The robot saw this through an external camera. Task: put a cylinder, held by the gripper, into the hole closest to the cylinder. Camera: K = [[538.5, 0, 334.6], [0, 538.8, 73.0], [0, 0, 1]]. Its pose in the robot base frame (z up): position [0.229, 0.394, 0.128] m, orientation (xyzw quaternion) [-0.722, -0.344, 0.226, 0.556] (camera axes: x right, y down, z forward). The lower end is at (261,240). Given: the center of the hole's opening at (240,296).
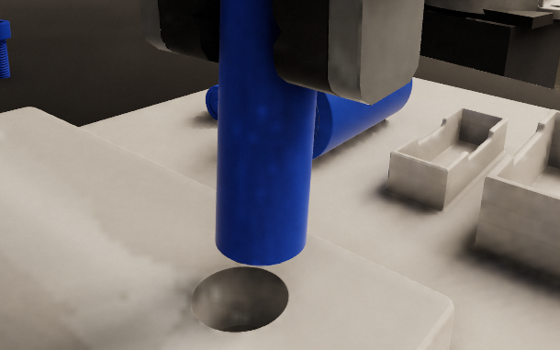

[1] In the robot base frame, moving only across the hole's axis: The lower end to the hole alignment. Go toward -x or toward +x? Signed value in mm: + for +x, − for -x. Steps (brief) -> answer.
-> Move to the right ≈ -3.5 mm, along [0.55, 0.83, 0.00]
Move further from the camera ≈ -2.9 mm, along [-0.83, 0.55, 0.00]
x: -3.5 × 0.55 + -2.9 × -0.83 = 0.5 mm
=> 0.5
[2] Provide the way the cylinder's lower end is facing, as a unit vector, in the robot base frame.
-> [0.00, -0.03, -1.00]
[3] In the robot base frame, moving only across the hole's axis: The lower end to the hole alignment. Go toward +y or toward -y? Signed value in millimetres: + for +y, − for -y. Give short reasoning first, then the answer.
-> Move to the right ≈ -3.5 mm, along [0.55, 0.83, 0.00]
Move further from the camera ≈ -2.9 mm, along [-0.83, 0.55, 0.00]
y: -3.5 × 0.83 + -2.9 × 0.55 = -4.5 mm
=> -4.5
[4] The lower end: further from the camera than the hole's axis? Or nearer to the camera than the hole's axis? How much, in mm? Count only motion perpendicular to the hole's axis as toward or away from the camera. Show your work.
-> Lower end at (261,240), hole at (240,296)
Gap along the axis ≈ 9.3 mm
Pushed straight in, it lands at (260,284)
Its miss has a component of 10.6 px further from the camera
Scale that way ≈ 3.7 px/mm
Offset = 10.6 / 3.7 = 2.9 mm
=> 2.9 mm further
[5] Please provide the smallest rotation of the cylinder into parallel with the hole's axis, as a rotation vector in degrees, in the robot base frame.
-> [2, 0, 0]
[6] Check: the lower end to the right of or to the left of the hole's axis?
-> right
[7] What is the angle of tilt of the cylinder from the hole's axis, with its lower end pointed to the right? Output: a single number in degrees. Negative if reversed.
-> -1
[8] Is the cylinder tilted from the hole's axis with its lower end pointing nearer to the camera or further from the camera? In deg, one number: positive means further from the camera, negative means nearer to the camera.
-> -1
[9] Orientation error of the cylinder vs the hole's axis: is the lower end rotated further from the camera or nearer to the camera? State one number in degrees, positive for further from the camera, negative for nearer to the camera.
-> -1
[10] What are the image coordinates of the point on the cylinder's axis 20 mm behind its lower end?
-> (266,135)
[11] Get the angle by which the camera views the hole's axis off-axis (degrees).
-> 51
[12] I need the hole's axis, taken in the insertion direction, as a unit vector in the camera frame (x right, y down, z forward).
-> [-0.06, 0.96, 0.28]
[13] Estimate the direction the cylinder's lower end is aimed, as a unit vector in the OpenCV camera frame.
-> [-0.08, 0.96, 0.26]
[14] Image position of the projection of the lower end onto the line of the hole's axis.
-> (241,250)
